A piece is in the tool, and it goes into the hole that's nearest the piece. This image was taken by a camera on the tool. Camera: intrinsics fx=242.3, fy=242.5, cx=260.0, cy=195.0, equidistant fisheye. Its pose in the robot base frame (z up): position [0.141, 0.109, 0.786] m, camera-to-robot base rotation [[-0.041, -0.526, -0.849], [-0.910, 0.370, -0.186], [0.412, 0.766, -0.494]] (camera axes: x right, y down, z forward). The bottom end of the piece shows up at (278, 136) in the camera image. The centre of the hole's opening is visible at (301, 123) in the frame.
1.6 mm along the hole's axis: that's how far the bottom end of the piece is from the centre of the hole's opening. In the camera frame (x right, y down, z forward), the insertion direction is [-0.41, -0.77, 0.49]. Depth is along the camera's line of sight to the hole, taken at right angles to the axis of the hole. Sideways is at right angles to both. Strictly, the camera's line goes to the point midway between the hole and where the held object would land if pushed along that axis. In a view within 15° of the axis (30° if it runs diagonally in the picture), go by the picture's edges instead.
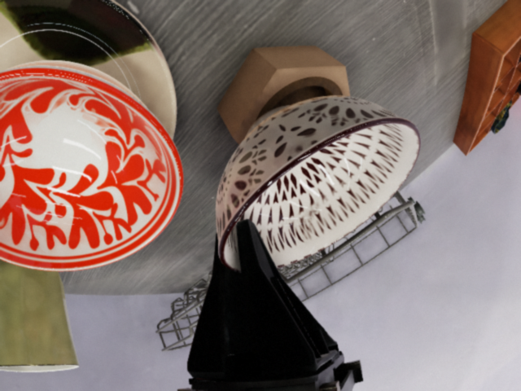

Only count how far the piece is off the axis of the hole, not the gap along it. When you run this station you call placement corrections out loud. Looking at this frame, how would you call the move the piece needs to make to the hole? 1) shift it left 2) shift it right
2
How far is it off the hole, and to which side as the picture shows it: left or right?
16.6 mm to the left
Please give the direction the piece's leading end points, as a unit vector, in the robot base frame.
[-0.02, -0.01, -1.00]
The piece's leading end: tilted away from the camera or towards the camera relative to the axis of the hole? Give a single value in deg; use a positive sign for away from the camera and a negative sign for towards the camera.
1
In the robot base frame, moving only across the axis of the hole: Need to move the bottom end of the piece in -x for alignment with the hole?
no
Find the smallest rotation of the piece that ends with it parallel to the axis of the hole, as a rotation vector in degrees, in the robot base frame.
[1, -1, 0]
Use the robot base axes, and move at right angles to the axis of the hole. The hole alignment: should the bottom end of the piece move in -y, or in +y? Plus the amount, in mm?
-y, 16.9 mm
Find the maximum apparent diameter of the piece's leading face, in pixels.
77 px
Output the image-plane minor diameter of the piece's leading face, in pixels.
51 px
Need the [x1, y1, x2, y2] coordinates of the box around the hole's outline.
[262, 86, 336, 154]
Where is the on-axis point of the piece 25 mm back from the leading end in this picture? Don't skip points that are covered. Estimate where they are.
(298, 164)
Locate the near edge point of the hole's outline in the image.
(283, 97)
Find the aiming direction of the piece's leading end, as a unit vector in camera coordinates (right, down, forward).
[-0.40, -0.76, 0.52]
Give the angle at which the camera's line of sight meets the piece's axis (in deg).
49 degrees
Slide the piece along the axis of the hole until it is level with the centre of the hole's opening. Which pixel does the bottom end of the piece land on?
(277, 135)
